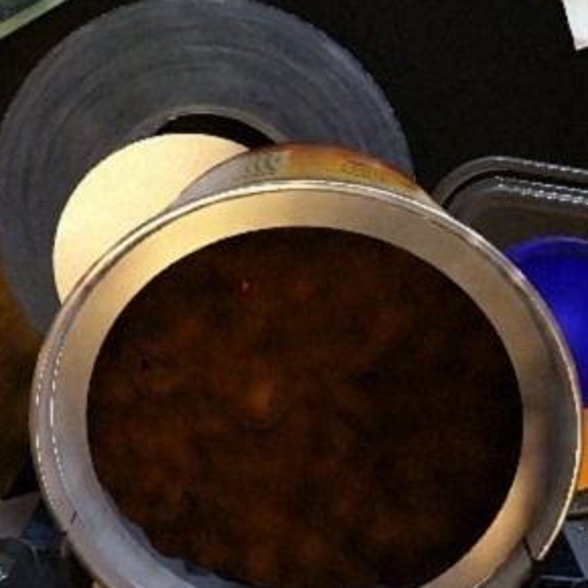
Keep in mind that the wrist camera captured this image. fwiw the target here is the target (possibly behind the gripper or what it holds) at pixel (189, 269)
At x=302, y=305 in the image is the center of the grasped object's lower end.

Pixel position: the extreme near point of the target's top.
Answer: x=197, y=133

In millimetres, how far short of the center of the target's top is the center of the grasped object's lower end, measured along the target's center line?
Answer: 7.1 mm

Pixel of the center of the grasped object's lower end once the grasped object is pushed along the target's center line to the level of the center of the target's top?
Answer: x=300, y=296

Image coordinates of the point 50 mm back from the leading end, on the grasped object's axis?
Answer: x=301, y=413

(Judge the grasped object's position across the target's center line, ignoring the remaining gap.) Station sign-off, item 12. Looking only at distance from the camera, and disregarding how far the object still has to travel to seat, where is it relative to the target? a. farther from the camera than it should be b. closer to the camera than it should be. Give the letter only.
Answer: a

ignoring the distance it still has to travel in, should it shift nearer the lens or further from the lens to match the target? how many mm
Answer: nearer the lens, 5.3 mm

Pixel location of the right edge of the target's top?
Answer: x=323, y=279

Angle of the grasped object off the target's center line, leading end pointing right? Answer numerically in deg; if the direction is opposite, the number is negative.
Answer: 4

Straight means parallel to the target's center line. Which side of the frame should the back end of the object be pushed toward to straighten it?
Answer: Right

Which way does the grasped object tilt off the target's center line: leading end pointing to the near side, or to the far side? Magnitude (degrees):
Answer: near side, 1°

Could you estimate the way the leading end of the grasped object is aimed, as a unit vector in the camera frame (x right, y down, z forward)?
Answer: [0.05, -0.23, 0.97]
